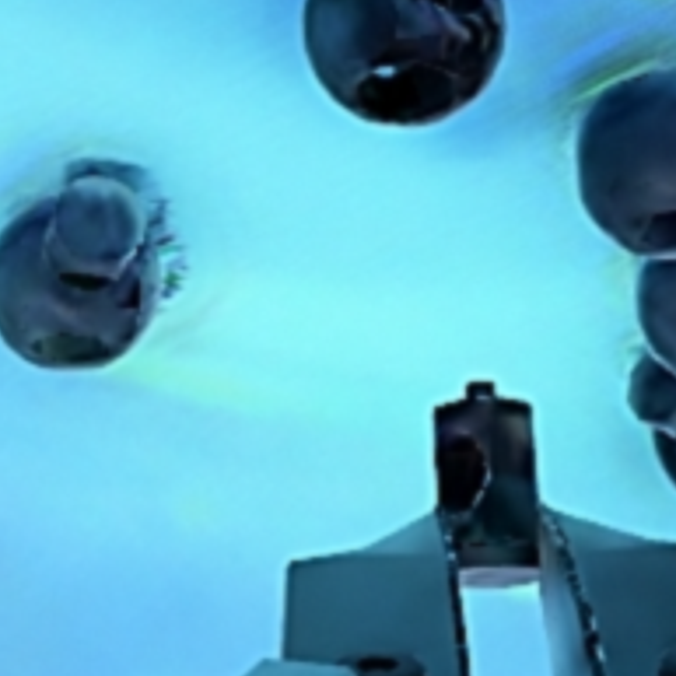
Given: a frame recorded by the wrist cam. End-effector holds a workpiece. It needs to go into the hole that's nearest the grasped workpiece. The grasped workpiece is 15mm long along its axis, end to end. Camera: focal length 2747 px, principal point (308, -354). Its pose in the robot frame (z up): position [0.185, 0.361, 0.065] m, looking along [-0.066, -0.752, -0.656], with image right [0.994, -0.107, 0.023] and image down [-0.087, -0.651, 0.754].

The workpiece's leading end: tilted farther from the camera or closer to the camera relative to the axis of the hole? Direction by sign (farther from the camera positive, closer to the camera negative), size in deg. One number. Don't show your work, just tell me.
-12

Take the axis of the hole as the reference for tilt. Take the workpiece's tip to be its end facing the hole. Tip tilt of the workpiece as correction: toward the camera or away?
As correction, the tip should be tilted 12° away from the camera.

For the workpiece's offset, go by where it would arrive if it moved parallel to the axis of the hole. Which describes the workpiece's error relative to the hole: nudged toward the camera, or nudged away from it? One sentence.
It's nudged away from the camera.

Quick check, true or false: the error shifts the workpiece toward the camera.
False

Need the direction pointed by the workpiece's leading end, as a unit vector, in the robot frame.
[0.01, 0.20, -0.98]

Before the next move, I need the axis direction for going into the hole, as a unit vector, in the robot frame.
[0.00, 0.00, -1.00]

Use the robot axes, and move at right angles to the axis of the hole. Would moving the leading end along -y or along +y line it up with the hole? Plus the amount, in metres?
+y, 0.0038 m
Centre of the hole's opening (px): (407, 92)
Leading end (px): (480, 383)
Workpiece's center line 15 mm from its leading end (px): (492, 573)
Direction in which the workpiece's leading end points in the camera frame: [-0.03, -0.87, 0.49]
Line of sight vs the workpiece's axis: 76°
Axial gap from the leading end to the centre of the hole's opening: 0.0259 m
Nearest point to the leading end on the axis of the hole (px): (422, 366)
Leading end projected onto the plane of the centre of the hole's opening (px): (461, 111)
